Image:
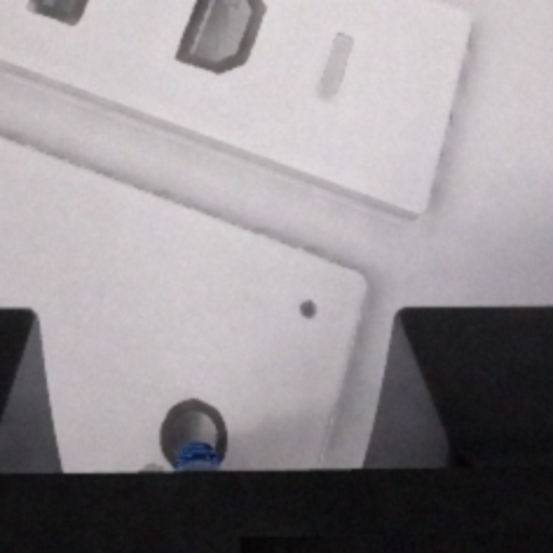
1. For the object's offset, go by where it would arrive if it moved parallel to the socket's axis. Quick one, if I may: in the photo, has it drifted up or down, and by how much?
Down, 4.4 mm
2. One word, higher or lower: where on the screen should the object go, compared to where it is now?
higher
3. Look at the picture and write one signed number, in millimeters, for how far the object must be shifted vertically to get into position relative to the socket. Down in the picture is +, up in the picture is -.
-4.4 mm
